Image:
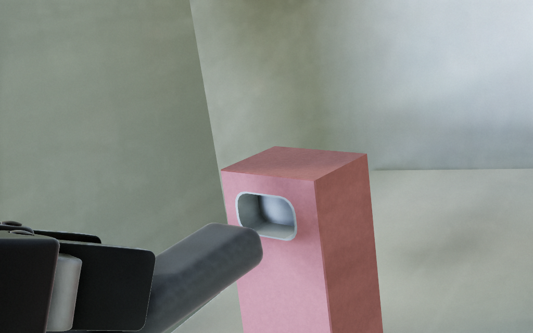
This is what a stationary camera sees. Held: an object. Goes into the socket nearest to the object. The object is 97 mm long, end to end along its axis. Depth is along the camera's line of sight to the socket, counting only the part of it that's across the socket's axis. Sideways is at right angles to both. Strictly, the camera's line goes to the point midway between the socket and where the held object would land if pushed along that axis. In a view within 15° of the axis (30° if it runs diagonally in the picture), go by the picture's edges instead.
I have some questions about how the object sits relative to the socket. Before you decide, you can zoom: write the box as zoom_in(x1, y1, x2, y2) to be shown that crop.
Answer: zoom_in(130, 63, 400, 333)
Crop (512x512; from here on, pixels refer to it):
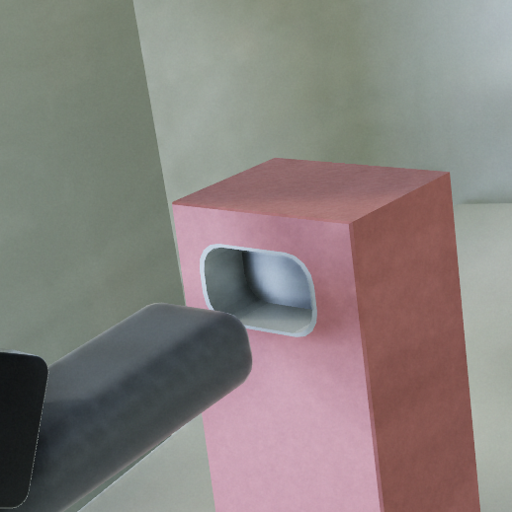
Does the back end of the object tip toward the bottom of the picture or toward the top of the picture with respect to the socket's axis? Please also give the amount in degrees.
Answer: down, 4 degrees
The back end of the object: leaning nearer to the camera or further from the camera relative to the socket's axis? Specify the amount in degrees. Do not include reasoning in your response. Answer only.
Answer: further, 2 degrees
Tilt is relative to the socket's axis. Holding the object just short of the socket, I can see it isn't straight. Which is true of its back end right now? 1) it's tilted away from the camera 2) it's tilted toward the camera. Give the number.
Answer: 1
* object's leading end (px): (209, 333)
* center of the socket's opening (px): (256, 289)
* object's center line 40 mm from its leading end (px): (49, 439)
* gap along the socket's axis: 14.7 mm
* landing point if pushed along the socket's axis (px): (261, 305)
